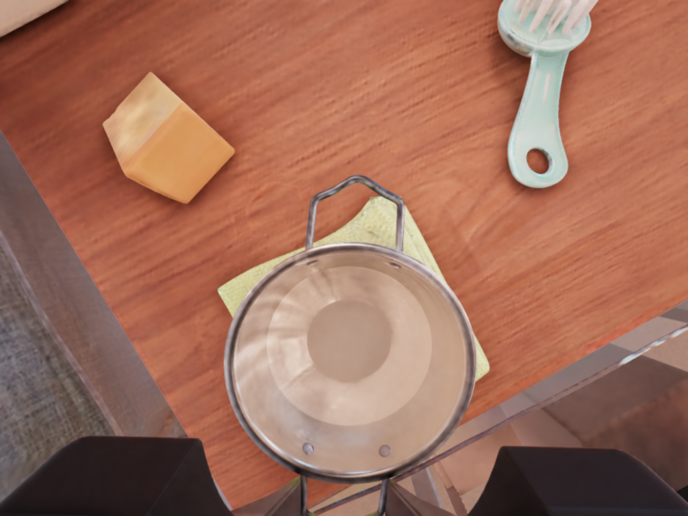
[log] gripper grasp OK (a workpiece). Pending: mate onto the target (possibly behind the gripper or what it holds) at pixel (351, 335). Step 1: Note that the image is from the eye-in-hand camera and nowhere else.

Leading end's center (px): (349, 339)
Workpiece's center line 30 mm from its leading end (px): (352, 369)
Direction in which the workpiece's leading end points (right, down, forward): [-0.01, -0.11, 0.99]
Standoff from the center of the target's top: 5 mm
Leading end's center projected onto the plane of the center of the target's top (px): (349, 336)
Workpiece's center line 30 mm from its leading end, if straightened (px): (351, 365)
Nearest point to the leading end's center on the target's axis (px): (351, 338)

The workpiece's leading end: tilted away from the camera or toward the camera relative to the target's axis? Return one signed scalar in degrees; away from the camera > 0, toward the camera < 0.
-3

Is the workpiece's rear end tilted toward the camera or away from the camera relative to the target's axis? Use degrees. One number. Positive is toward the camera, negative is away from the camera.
-3
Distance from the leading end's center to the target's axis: 1 mm
